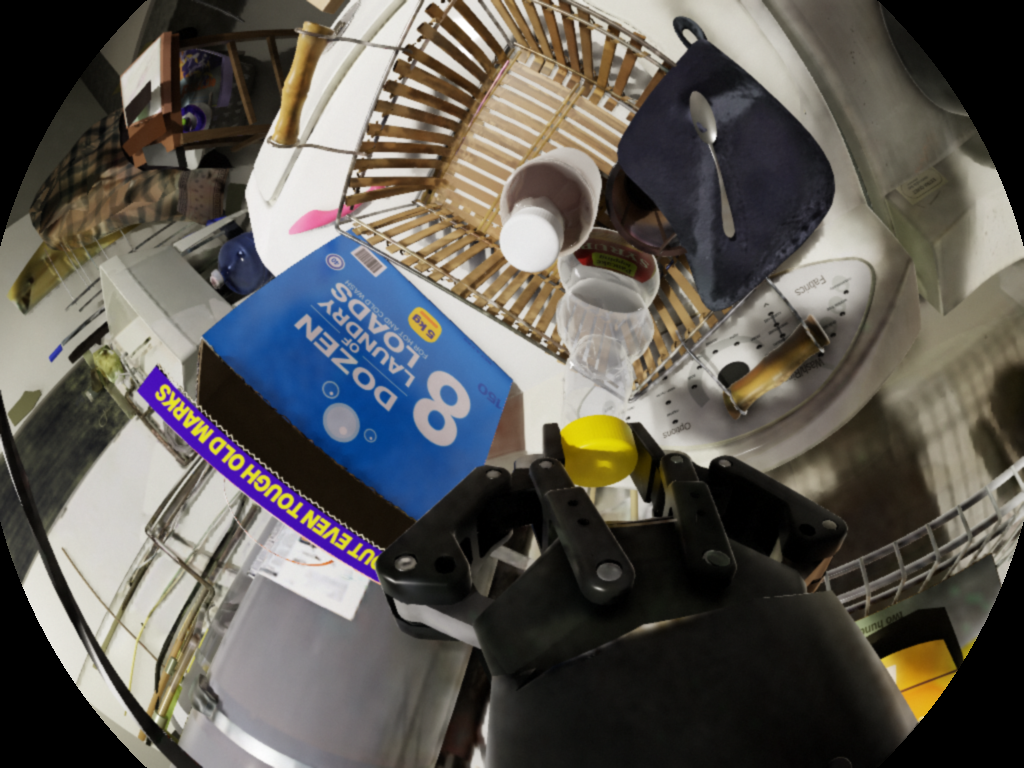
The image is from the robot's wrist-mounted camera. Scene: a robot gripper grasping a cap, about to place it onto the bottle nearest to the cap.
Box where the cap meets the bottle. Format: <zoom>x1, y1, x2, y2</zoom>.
<zoom>530, 390, 650, 510</zoom>
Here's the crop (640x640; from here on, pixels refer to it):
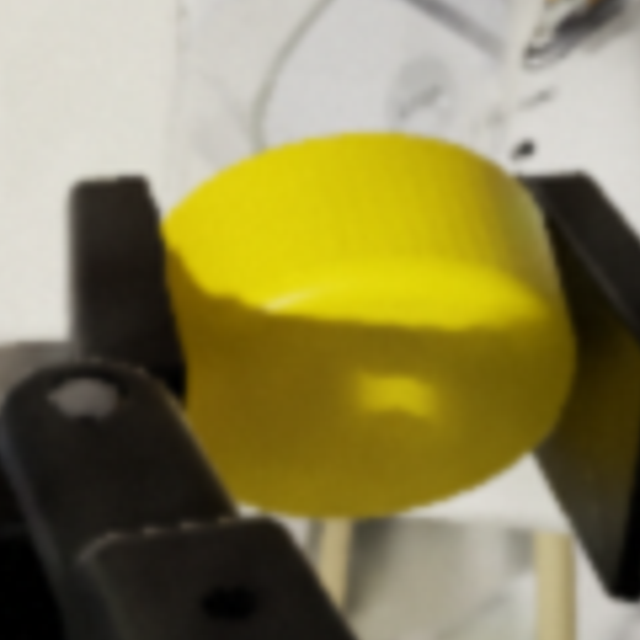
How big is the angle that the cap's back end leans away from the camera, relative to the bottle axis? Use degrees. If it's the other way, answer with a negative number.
2
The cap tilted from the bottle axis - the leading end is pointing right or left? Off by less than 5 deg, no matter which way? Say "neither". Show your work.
Leading end at (343, 268)
10 mm back along its center line: (360, 362)
If it were straight, that would be at (333, 359)
The difference has a component of 26.8 px right
At about 12.14 px/mm, that's 26.8 / 12.14 = 2.2 mm
Its back end leans asin(2.2 / 10) = 13° that way, so its leading end points left
Answer: Left
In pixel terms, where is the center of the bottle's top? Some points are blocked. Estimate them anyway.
(318, 194)
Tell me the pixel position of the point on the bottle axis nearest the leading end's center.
(309, 270)
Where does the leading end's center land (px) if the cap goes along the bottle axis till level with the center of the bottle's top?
(351, 192)
